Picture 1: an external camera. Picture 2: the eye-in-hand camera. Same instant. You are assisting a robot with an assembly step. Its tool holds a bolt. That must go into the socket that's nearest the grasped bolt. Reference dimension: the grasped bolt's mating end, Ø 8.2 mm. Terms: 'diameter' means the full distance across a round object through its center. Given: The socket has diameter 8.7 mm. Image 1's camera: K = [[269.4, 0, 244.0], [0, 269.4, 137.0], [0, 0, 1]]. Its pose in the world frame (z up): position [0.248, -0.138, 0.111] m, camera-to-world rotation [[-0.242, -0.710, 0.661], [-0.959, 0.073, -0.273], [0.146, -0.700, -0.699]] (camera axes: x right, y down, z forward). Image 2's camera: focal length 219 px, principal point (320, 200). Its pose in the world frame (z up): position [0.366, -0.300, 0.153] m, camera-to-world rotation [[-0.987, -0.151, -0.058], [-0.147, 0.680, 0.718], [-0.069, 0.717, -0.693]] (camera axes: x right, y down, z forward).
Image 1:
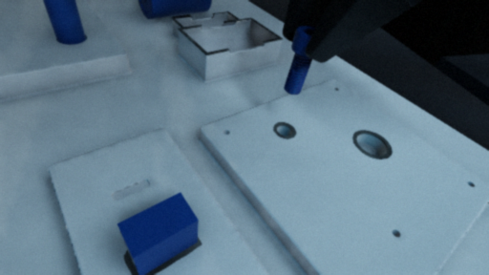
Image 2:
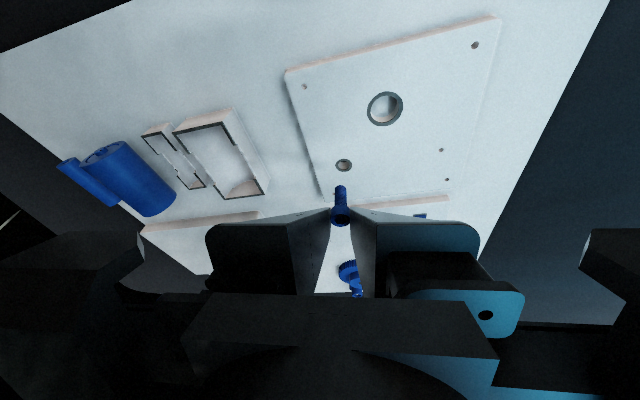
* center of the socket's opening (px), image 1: (284, 130)
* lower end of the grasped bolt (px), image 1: (292, 90)
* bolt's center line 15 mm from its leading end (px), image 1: (301, 62)
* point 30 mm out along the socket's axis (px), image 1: (301, 83)
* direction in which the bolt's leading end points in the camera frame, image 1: [-0.16, 0.70, 0.70]
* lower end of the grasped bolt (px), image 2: (340, 189)
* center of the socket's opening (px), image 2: (343, 165)
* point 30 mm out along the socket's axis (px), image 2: (344, 192)
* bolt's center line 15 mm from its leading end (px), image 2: (340, 204)
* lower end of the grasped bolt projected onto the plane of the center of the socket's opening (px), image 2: (340, 167)
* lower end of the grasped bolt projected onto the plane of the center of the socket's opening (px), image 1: (279, 128)
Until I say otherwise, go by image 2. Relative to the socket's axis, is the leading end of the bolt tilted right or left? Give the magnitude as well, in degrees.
0°
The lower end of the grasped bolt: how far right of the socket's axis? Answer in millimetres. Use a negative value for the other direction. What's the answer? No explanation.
-2.4
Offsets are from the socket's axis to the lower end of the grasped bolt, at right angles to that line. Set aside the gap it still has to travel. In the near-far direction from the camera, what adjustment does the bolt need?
Move it nearer the camera.
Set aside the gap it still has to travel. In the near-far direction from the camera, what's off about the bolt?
It's too far from the camera.
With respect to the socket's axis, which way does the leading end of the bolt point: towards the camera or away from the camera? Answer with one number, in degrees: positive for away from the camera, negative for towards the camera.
+1
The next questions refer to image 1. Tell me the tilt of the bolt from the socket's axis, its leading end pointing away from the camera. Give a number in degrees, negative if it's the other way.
0
